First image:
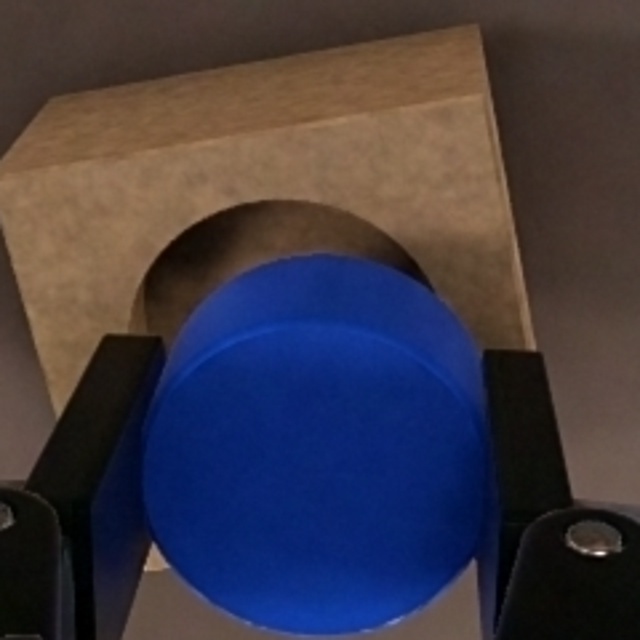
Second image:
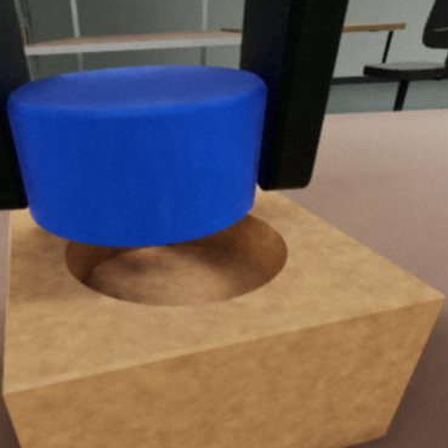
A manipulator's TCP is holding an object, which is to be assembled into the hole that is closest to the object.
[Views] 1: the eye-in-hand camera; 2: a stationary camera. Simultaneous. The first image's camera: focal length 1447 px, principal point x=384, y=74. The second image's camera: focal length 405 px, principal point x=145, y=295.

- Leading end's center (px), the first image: x=325, y=407
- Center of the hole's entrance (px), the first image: x=287, y=348
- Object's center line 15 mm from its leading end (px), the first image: x=316, y=475
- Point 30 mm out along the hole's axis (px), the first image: x=259, y=490
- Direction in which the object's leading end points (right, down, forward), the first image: [0.03, -0.26, 0.97]
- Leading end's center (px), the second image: x=141, y=192
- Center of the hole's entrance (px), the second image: x=173, y=243
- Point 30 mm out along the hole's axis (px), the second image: x=172, y=46
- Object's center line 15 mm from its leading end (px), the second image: x=136, y=97
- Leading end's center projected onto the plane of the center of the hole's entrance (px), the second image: x=143, y=238
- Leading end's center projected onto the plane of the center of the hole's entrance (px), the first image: x=330, y=370
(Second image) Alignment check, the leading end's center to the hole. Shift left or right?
Right
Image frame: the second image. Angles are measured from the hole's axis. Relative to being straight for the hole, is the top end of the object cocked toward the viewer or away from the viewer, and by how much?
Toward the viewer, 2°
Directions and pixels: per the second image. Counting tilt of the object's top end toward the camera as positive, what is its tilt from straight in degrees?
2°
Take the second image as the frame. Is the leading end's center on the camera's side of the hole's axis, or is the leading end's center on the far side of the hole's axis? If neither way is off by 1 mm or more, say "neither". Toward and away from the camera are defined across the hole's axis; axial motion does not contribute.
Far side
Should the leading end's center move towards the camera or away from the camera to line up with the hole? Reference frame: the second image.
Towards
